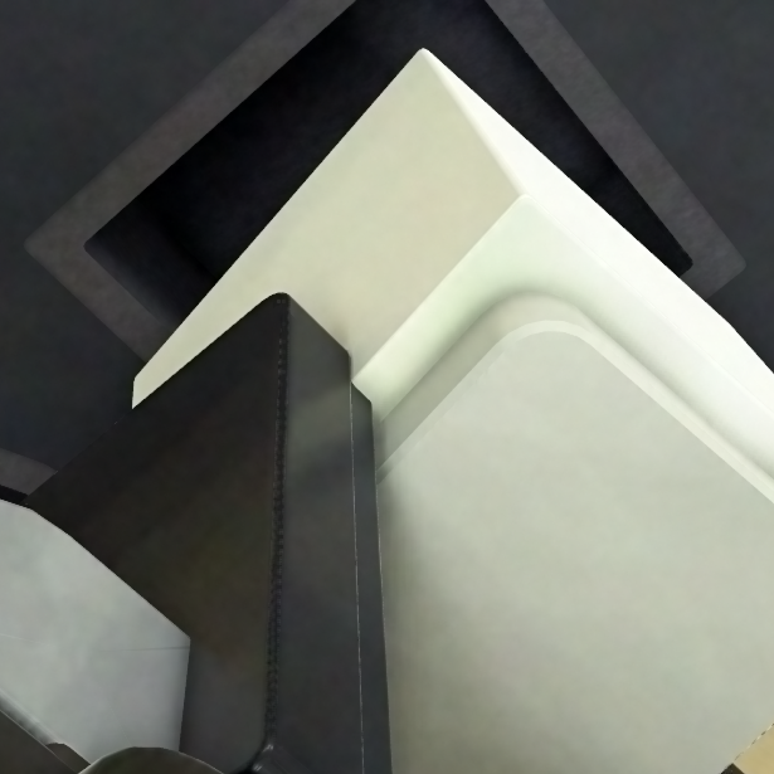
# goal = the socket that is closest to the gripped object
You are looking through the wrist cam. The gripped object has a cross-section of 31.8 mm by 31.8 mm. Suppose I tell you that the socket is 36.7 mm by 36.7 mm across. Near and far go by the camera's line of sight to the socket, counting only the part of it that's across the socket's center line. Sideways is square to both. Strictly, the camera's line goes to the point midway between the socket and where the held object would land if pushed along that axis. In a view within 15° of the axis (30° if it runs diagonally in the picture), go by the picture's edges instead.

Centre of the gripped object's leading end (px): [434, 352]
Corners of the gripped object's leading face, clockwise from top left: [422, 44], [732, 326], [445, 616], [131, 379]
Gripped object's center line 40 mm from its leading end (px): [537, 615]
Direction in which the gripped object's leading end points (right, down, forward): [-0.09, -0.43, 0.90]
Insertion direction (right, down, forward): [-0.13, -0.51, 0.85]
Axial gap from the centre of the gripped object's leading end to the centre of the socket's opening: 17.7 mm
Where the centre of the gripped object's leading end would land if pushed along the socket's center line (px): [397, 261]
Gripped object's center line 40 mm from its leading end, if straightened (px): [566, 671]
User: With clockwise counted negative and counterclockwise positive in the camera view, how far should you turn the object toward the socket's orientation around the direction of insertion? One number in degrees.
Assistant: -8°
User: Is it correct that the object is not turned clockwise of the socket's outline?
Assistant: Yes
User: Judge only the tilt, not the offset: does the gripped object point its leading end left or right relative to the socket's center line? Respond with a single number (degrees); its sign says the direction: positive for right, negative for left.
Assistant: 0
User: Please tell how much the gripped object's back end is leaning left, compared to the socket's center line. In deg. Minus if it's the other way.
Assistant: 0
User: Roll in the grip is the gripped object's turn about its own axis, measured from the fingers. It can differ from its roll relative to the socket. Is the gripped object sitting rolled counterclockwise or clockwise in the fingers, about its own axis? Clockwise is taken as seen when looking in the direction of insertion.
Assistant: Counterclockwise
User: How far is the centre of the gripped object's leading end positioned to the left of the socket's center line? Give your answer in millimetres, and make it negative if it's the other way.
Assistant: 0.2
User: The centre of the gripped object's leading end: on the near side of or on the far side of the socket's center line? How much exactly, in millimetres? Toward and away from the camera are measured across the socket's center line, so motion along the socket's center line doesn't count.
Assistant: Far side, 0.5 mm
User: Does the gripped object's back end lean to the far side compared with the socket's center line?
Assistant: No
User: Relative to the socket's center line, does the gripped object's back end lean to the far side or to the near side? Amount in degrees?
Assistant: Near side, 6°
